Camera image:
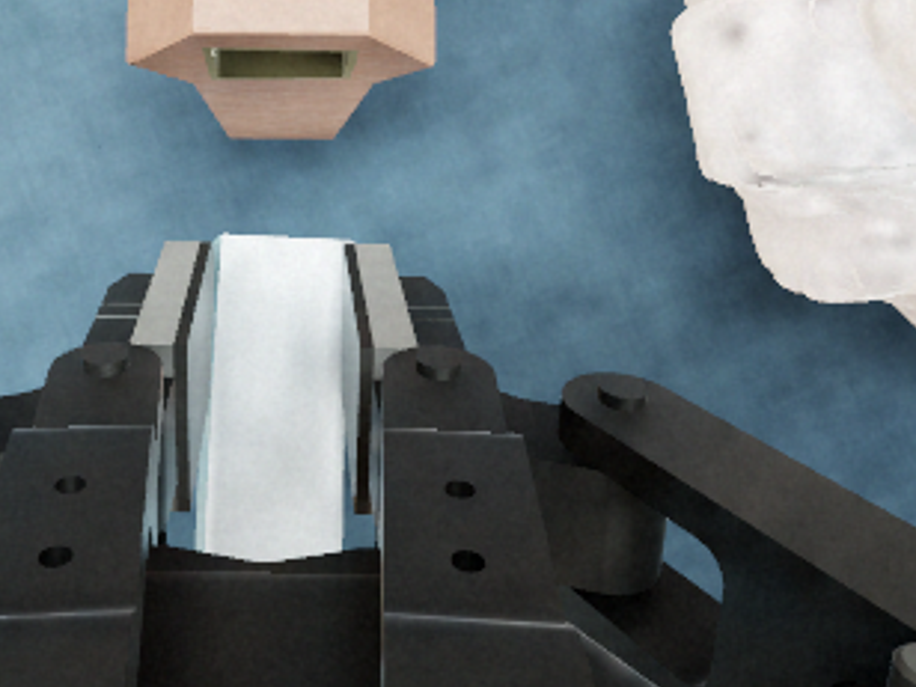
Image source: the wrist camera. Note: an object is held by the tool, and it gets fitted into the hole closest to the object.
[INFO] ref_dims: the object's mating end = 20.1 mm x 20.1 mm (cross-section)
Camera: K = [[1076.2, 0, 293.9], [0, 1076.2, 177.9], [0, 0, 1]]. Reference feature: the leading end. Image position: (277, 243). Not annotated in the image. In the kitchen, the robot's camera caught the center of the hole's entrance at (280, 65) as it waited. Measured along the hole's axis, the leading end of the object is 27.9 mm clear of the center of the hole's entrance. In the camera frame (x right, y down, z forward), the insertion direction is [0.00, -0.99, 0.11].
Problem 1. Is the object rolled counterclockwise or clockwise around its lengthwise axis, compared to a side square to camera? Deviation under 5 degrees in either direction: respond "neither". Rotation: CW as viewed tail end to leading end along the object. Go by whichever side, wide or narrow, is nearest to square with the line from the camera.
clockwise
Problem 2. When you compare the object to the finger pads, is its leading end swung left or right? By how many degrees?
0 degrees
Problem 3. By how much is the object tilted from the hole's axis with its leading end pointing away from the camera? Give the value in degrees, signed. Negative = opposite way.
12
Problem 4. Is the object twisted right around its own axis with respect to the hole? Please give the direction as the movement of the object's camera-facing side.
yes
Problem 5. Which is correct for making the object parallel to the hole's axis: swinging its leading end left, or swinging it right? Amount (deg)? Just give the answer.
0 degrees
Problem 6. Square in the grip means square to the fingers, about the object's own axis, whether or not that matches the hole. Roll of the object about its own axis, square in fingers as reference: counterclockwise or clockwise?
clockwise
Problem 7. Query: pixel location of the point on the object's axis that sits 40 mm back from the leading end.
(274, 515)
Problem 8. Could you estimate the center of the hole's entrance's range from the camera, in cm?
17.0 cm
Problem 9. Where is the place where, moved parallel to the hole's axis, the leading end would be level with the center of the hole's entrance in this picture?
(278, 65)
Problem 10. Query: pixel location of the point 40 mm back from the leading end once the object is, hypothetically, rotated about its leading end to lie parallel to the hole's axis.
(275, 510)
